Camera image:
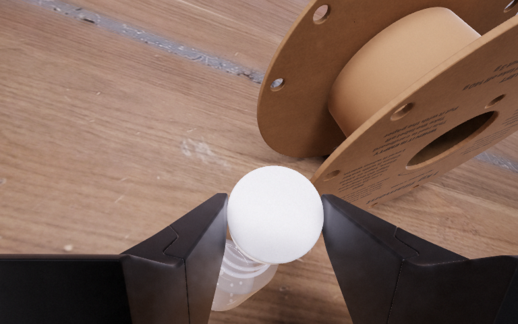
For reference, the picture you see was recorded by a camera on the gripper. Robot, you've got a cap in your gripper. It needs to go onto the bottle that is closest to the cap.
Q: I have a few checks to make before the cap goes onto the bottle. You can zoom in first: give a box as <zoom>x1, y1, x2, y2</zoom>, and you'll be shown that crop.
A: <zoom>190, 110, 370, 290</zoom>
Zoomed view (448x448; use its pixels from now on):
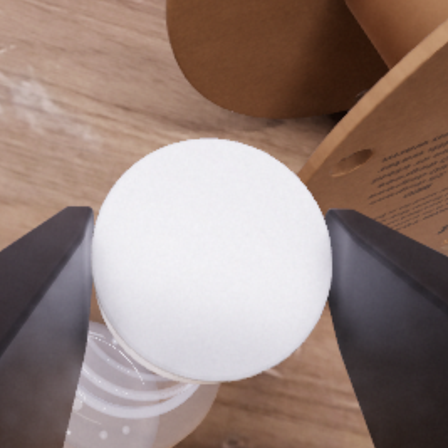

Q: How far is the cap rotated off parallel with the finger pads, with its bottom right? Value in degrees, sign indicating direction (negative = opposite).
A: -1
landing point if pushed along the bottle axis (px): [185, 290]
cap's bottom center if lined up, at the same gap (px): [169, 274]

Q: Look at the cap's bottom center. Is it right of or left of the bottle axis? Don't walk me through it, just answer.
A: right

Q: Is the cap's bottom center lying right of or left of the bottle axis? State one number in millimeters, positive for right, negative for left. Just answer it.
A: +6

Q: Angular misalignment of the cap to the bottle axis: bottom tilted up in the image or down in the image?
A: up

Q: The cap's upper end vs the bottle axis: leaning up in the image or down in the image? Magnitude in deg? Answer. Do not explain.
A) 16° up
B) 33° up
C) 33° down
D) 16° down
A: D

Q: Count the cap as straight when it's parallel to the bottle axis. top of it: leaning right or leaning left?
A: left

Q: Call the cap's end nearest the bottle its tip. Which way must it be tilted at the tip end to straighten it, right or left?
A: left
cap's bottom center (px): [201, 271]
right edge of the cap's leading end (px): [306, 280]

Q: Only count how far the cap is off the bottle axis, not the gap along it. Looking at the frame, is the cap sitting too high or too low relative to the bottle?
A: Too high

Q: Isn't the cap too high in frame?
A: Yes
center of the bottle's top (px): [155, 293]
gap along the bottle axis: 9 mm
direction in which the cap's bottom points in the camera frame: [-0.06, 0.34, 0.94]
